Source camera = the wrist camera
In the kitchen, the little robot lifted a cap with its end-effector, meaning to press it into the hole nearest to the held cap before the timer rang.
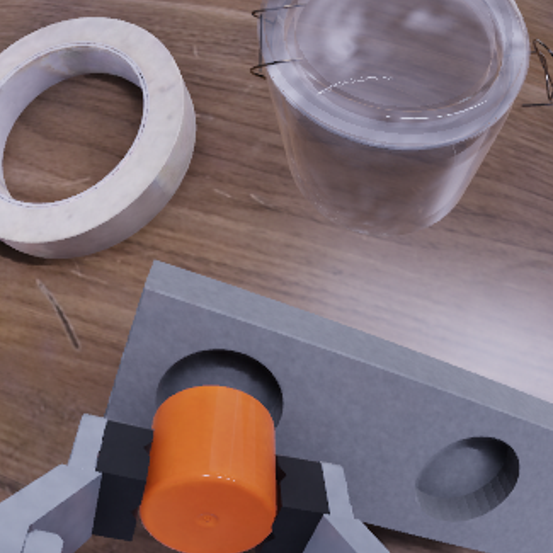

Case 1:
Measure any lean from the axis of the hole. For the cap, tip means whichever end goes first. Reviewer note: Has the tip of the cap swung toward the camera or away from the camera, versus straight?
The tip has swung 9° toward the camera.

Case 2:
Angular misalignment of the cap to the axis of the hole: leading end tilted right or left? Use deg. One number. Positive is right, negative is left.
-1

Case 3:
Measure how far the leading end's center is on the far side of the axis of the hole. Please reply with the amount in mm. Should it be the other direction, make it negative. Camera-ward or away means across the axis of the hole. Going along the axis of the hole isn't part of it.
-3
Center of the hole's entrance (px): [219, 405]
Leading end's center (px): [213, 431]
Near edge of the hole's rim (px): [223, 349]
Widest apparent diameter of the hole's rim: 128 px
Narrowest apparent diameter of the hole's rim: 105 px
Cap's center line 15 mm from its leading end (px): [209, 484]
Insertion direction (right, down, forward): [0.06, -0.51, 0.86]
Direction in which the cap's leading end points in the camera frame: [0.05, -0.63, 0.77]
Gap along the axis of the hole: 15 mm
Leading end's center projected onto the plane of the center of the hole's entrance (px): [216, 393]
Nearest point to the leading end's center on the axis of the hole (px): [216, 443]
